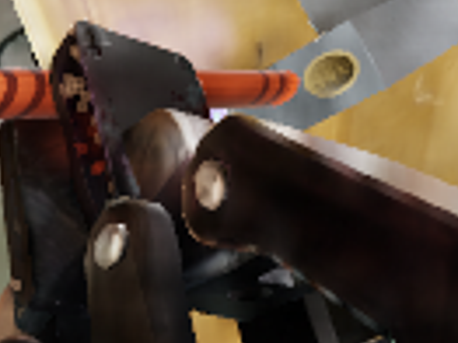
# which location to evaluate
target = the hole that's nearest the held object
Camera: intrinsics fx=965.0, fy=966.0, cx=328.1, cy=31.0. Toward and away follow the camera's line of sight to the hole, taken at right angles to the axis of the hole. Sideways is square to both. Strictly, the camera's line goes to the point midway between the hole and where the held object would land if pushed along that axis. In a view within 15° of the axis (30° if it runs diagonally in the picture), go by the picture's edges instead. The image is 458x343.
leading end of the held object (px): (279, 88)
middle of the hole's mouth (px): (330, 74)
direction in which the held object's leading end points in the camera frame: [0.55, 0.04, 0.83]
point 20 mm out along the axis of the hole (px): (278, 102)
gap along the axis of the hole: 12 mm
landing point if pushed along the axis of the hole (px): (309, 73)
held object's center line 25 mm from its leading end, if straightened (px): (203, 127)
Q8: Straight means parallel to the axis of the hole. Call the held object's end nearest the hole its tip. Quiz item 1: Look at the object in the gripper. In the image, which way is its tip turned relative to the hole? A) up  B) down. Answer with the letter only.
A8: B
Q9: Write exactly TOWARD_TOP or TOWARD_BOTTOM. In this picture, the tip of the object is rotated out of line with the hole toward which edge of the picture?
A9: TOWARD_BOTTOM
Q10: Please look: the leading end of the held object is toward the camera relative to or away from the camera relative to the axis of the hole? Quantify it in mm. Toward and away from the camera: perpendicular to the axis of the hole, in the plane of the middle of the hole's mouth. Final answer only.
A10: away, 5 mm
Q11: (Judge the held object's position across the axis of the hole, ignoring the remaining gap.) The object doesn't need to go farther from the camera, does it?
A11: No, it doesn't.
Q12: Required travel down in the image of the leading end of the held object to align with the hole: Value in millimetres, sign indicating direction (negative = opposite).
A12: 2
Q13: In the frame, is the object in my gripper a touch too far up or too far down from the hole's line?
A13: up
